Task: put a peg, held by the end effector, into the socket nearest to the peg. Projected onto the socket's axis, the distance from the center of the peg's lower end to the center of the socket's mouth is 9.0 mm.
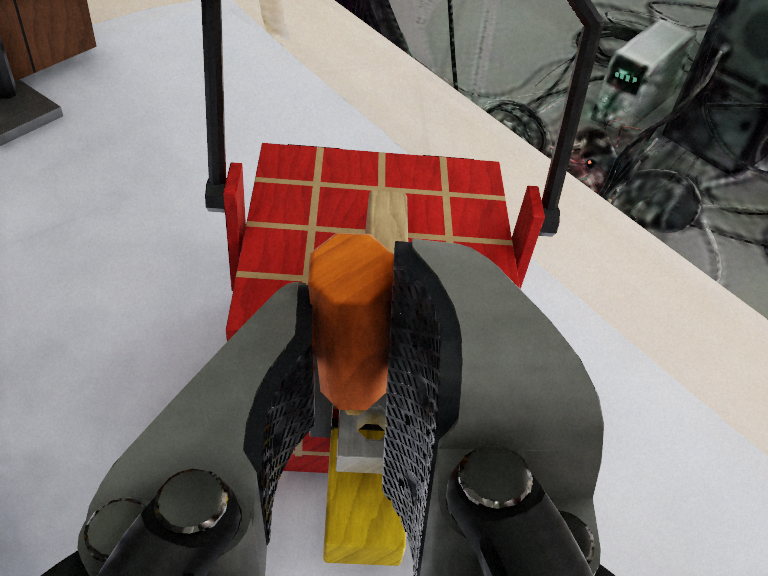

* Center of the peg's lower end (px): [354, 408]
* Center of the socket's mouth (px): [373, 423]
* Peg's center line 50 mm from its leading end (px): [352, 295]
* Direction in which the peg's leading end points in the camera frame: [-0.03, 0.51, 0.86]
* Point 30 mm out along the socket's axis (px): [385, 342]
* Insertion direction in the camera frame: [-0.09, 0.68, 0.73]
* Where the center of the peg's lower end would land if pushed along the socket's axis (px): [351, 430]
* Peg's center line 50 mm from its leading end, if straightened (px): [372, 244]

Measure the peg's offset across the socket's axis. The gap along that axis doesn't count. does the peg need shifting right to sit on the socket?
yes

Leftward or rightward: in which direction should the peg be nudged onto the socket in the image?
Rightward

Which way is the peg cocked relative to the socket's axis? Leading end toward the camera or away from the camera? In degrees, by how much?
Away, 13°

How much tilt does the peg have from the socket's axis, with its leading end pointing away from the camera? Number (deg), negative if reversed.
13

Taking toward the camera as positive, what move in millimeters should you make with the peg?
-2.6 mm

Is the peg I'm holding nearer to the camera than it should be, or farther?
It's nearer than it should be.

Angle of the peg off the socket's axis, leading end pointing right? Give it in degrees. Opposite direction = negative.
2

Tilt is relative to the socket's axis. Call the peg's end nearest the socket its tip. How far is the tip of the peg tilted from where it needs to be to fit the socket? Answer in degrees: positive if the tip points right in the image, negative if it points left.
+2°
